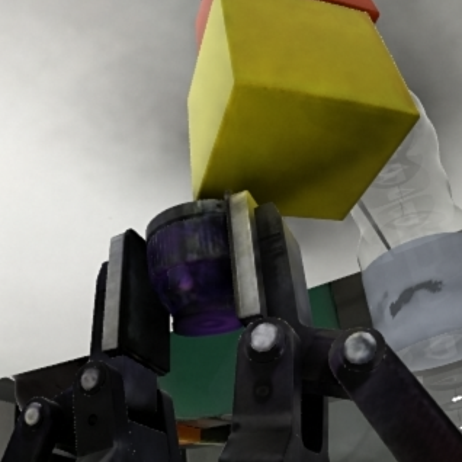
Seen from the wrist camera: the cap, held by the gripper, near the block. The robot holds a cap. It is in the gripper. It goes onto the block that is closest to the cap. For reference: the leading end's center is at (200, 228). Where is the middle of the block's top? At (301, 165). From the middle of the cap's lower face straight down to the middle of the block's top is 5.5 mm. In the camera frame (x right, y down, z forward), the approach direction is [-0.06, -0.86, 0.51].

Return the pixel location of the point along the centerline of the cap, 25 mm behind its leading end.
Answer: (210, 310)
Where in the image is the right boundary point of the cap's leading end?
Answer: (254, 219)
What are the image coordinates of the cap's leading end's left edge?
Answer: (147, 238)
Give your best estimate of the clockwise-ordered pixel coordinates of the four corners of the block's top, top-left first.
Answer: (234, 82), (423, 115), (343, 222), (192, 211)
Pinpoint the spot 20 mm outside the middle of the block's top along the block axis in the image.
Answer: (315, 228)
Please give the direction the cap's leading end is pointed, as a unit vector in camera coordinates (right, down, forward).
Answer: [-0.11, -0.88, 0.46]
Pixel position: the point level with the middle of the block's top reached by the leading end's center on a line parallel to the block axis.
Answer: (199, 213)
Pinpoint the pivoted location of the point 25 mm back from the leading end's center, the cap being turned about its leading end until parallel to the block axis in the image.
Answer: (205, 308)
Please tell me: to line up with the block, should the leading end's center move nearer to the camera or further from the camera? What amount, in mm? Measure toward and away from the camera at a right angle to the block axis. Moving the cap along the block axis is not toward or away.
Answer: Nearer, 15.5 mm
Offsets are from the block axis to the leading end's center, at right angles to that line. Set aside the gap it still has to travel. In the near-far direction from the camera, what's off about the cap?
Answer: It's too far from the camera.
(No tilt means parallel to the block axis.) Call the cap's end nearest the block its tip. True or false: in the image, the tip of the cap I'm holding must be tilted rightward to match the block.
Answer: True
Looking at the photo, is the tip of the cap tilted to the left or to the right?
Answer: To the left.
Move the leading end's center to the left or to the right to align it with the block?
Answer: Right
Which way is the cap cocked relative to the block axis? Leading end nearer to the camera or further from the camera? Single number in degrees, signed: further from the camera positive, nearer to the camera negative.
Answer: -4.1
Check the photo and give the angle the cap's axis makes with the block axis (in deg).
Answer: 4.7°
